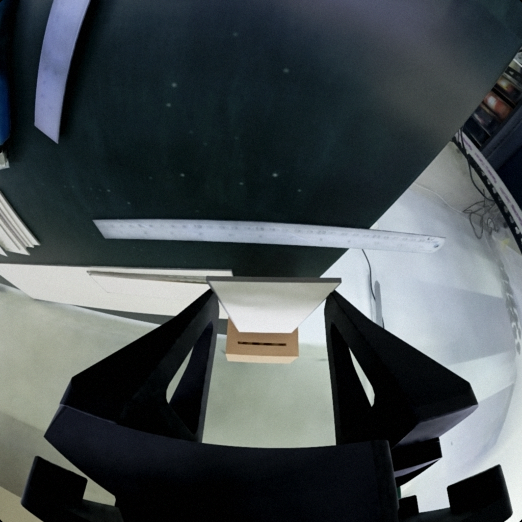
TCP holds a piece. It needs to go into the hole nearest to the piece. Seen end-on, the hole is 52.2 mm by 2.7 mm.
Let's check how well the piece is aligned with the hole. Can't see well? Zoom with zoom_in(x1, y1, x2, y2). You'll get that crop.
zoom_in(170, 190, 360, 380)
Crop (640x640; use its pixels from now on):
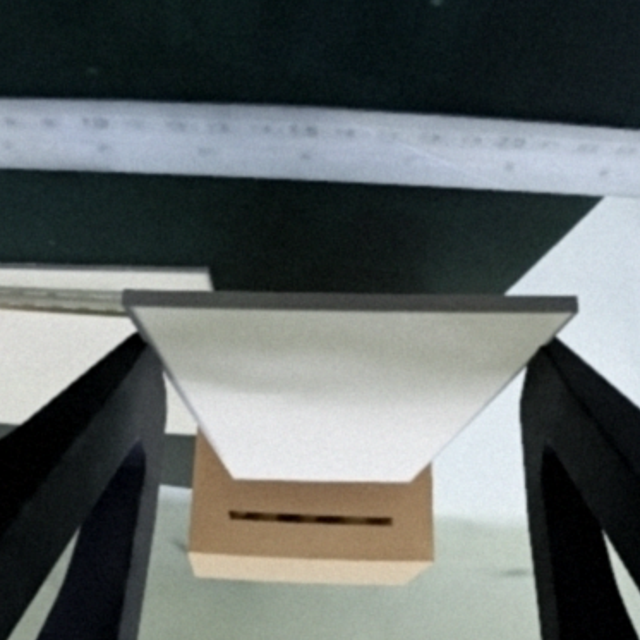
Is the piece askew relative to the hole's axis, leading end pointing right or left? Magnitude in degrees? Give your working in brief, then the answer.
Leading end at [322, 478]
50 mm back along its center line: [326, 453]
If it were straight, that would be at [341, 423]
The difference has a component of 15.5 px left
At about 4.21 px/mm, that's 15.5 / 4.21 = 3.7 mm
Its back end leans asin(3.7 / 50) = 4° that way, so its leading end points right
Answer: 4 deg right
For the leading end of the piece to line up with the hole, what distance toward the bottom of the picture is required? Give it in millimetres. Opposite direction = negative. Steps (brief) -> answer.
Leading end at [322, 478], hole at [311, 519]
Gap along the axis ≈ 24.7 mm
Pushed straight in, it lands at [314, 497]
Its miss has a component of 21.5 px toward the top of the picture
Scale that way ≈ 3.03 px/mm
Offset = 21.5 / 3.03 = 7.1 mm
Answer: +7.1
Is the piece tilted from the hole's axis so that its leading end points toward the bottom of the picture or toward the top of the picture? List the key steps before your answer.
Leading end at [322, 478]
50 mm back along its center line: [326, 453]
If it were straight, that would be at [341, 423]
The difference has a component of 28.7 px toward the bottom of the picture
At about 4.01 px/mm, that's 28.7 / 4.01 = 7.2 mm
Its back end leans asin(7.2 / 50) = 8° that way, so its leading end points toward the top of the picture
Answer: up
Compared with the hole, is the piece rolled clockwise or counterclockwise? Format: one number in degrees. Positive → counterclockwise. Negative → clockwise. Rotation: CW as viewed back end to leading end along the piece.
+1
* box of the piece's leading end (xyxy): [234, 472, 409, 482]
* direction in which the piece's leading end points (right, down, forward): [0.00, 0.39, 0.92]
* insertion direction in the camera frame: [-0.08, 0.51, 0.85]
